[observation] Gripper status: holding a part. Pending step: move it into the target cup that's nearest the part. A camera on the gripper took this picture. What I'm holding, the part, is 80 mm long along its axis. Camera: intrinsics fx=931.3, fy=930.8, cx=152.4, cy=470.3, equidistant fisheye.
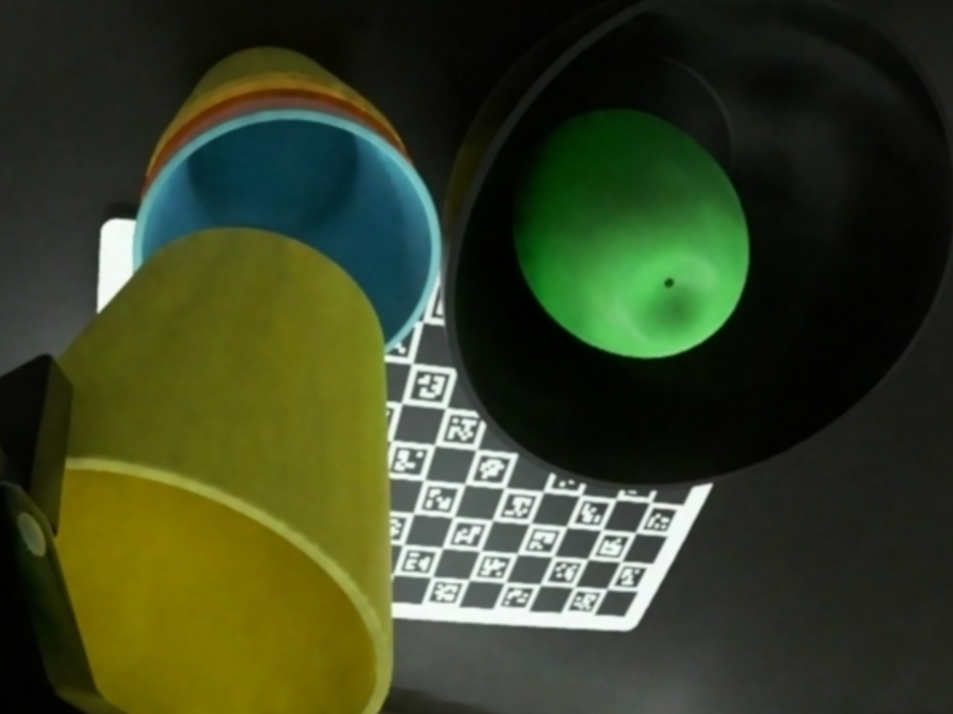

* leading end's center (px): (251, 341)
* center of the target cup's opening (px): (288, 259)
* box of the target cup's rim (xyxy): [141, 120, 430, 380]
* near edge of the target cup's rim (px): (273, 119)
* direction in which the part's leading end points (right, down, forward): [0.29, -0.68, 0.68]
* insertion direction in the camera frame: [0.06, -0.62, 0.78]
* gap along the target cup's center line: 38.1 mm
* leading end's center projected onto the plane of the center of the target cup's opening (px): (247, 264)

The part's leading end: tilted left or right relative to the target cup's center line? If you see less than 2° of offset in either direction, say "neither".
right

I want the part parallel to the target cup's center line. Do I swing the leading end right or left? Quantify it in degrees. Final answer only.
left, 14°

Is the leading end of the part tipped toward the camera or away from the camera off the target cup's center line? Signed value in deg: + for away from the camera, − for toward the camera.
-5

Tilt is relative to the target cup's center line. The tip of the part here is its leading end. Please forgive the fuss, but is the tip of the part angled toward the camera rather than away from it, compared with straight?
Yes
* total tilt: 15°
